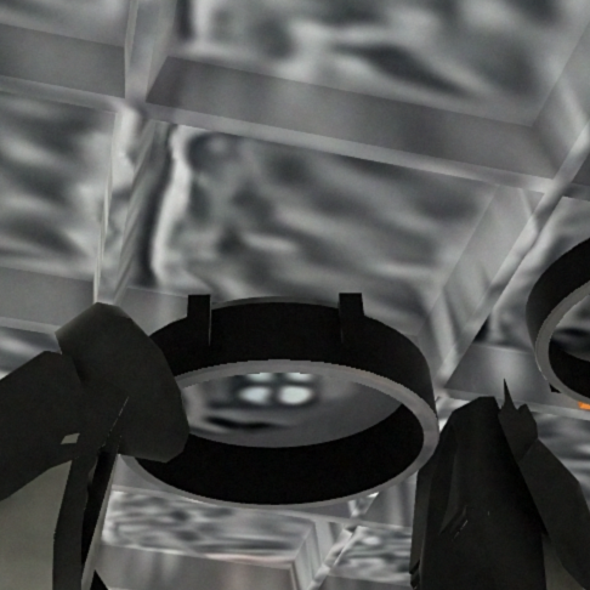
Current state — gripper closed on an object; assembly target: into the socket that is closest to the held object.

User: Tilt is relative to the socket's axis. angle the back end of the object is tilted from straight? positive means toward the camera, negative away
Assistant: -6°
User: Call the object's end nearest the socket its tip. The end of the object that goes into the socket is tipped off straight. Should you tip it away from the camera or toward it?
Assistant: away
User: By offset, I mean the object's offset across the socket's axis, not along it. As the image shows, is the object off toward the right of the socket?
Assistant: No
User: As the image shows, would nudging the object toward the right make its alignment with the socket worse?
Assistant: No
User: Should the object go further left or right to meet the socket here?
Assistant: right
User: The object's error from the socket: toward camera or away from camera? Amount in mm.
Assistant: Toward camera, 3.1 mm.
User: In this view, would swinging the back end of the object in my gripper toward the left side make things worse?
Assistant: No
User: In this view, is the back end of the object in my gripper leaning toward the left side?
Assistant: No
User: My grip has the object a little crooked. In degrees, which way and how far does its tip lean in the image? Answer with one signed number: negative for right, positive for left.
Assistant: 2°
